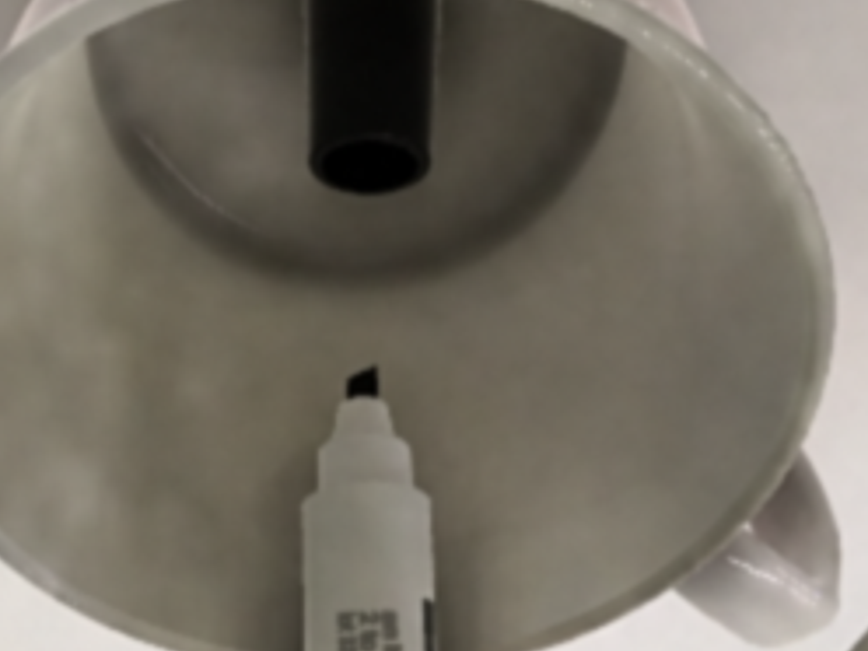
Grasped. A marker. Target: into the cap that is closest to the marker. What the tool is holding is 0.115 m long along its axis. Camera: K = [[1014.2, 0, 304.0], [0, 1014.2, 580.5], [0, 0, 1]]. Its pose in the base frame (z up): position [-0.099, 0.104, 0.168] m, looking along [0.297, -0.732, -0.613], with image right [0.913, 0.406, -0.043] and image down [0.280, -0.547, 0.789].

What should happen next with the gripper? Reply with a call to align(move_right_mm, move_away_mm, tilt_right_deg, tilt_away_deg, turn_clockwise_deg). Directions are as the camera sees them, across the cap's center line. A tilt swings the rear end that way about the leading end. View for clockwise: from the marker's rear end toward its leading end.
align(-0.2, -3.9, -3, 9, 0)

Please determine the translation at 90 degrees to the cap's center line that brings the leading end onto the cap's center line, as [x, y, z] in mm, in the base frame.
[-1.6, 2.9, 2.0]

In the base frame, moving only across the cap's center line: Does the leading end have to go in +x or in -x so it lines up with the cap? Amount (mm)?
-x, 2 mm

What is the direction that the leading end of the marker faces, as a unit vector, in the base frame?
[-0.20, 0.32, -0.92]
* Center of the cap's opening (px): (369, 166)
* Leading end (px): (365, 369)
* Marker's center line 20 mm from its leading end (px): (369, 507)
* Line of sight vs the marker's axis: 63°
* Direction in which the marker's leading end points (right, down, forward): [-0.01, -0.96, 0.27]
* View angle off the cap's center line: 61°
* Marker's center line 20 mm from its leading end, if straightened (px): (361, 513)
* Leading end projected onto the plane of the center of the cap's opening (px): (370, 180)
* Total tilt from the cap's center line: 9°
